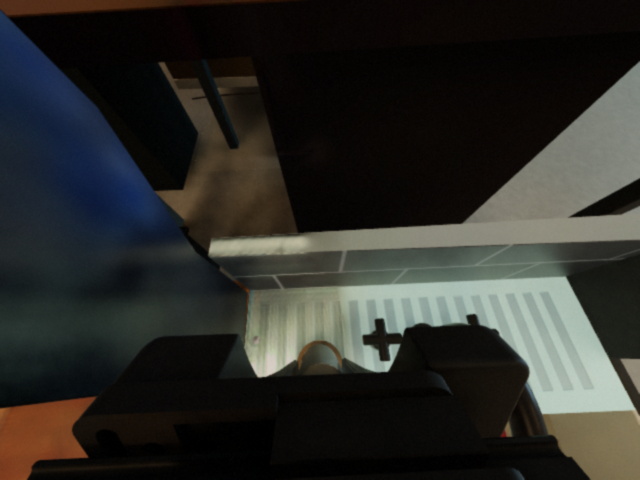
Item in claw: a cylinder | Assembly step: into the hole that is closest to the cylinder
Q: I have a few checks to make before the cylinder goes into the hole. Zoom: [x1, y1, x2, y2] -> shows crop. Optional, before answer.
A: [270, 320, 370, 420]
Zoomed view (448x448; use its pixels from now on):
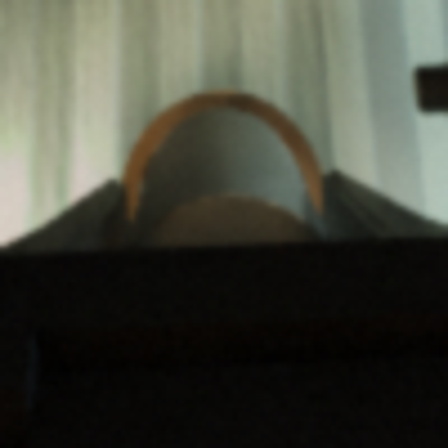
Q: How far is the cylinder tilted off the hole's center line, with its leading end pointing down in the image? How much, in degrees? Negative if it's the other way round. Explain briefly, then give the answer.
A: Leading end at [222, 191]
30 mm back along its center line: [224, 226]
If it were straight, that would be at [219, 199]
The difference has a component of 26.3 px down in the image
At about 7.01 px/mm, that's 26.3 / 7.01 = 3.8 mm
Its back end leans asin(3.8 / 30) = 7° that way, so its leading end points up in the image
So: -7
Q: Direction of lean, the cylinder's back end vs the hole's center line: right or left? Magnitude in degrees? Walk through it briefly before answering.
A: Leading end at [222, 191]
30 mm back along its center line: [224, 226]
If it were straight, that would be at [219, 199]
The difference has a component of 4.6 px right
At about 6.14 px/mm, that's 4.6 / 6.14 = 0.7 mm
Its back end leans asin(0.7 / 30) = 1° that way, so its leading end points left
So: right, 1 degree
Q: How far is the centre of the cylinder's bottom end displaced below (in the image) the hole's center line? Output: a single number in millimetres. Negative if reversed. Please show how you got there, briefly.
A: Leading end at [222, 191], hole at [222, 204]
Gap along the axis ≈ 5.2 mm
Pushed straight in, it lands at [222, 190]
Its miss has a component of 14.6 px up in the image
Scale that way ≈ 5.86 px/mm
Offset = 14.6 / 5.86 = 2.5 mm
So: -2.5
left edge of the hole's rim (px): [137, 204]
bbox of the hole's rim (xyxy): [137, 111, 305, 303]
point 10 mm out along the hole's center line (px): [221, 207]
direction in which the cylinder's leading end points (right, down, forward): [-0.01, 0.32, 0.95]
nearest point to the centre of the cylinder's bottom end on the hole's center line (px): [222, 206]
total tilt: 7 degrees
